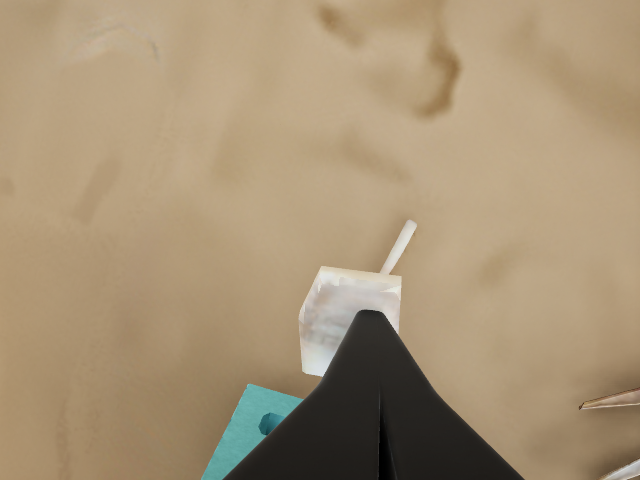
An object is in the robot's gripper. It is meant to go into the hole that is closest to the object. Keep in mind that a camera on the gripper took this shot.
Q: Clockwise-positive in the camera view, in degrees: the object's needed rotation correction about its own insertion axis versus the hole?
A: 5°
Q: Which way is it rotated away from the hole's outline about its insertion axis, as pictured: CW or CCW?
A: CCW
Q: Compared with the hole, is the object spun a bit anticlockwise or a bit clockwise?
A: anticlockwise
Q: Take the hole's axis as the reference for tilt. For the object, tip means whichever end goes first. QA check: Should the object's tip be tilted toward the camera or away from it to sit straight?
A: The tip should be tilted 11° toward the camera.
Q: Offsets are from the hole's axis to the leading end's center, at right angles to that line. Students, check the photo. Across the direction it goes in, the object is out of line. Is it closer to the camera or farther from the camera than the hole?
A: Closer
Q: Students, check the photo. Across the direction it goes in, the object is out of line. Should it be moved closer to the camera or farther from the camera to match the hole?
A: Farther
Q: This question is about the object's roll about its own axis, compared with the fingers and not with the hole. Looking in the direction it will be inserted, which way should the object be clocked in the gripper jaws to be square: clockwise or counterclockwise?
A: Counterclockwise
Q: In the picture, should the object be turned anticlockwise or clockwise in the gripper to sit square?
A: anticlockwise
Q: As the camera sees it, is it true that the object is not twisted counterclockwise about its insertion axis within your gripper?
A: Yes
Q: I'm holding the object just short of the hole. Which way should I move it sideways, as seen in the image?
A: Left.
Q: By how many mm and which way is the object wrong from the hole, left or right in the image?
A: 2.8 mm right
